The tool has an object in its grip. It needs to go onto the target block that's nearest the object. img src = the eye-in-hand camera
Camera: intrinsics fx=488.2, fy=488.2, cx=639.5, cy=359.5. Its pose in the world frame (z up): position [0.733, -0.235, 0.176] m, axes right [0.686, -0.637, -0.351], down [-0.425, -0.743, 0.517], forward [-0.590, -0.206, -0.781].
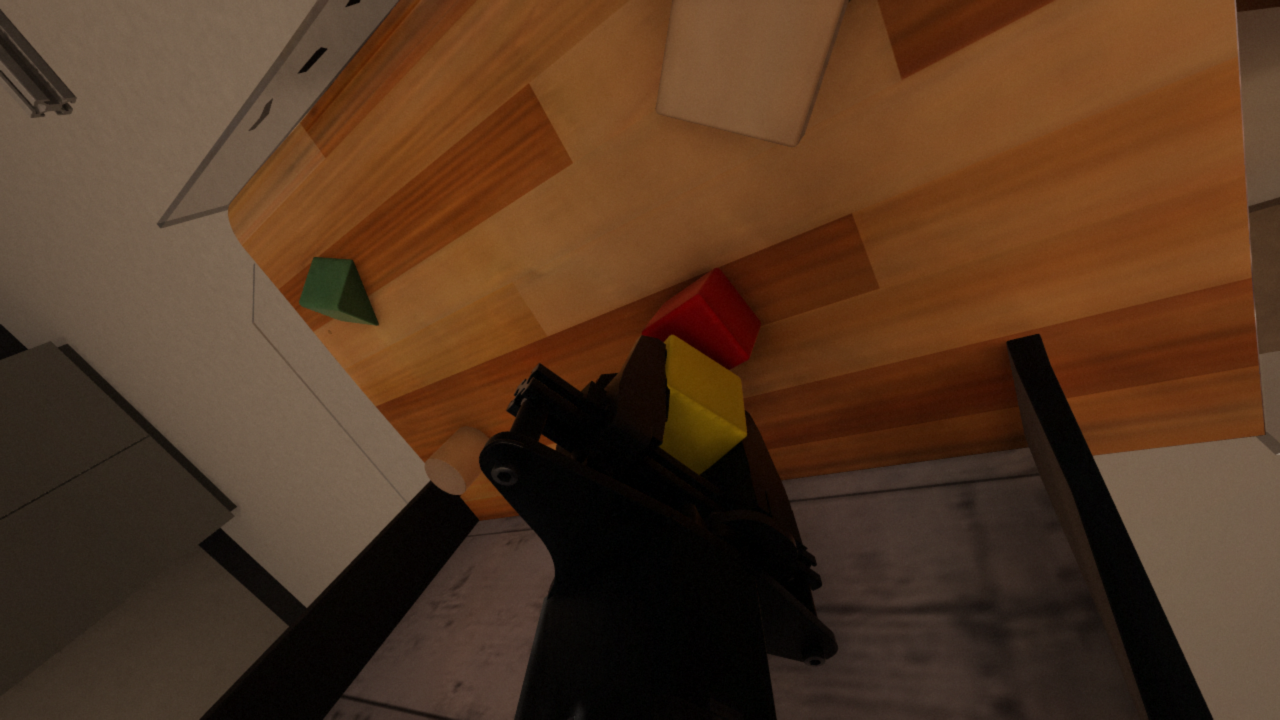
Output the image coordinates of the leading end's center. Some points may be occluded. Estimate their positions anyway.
[681, 382]
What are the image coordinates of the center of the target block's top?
[692, 347]
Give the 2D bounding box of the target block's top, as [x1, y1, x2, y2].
[638, 295, 750, 392]
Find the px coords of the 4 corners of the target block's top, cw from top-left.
[638, 334], [698, 295], [750, 360], [687, 392]
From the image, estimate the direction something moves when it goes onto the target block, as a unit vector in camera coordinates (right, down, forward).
[0.35, -0.52, 0.78]
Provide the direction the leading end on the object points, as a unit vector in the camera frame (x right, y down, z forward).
[0.10, -0.57, 0.82]
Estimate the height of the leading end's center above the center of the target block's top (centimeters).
1.26 cm
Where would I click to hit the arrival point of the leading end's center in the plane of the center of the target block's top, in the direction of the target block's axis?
[690, 363]
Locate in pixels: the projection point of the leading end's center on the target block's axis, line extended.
[682, 365]
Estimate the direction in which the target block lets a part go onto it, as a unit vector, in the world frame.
[0.00, 0.00, -1.00]
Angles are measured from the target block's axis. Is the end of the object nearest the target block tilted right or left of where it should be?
left
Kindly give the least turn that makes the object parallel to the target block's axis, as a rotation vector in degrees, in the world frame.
[-11, -10, 0]
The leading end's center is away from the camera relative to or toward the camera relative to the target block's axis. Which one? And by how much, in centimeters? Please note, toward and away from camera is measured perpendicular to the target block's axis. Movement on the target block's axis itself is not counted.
away, 0.68 cm
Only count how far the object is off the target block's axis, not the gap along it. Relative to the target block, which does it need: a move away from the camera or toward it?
toward
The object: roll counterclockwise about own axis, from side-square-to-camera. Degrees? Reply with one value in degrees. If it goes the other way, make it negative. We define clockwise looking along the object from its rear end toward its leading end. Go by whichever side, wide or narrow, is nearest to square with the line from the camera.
-35
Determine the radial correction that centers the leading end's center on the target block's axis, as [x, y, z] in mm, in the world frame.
[5.1, 5.1, 0.0]
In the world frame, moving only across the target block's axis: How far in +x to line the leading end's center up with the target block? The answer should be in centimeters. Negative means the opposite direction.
0.51
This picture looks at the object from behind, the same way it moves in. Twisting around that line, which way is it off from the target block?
Counterclockwise.
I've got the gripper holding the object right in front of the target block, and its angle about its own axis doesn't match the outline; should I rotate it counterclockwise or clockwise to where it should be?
Rotate it 13° clockwise.
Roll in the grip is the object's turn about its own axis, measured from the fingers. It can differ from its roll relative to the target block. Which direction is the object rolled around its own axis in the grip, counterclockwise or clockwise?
counterclockwise
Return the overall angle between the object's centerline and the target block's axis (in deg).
15°
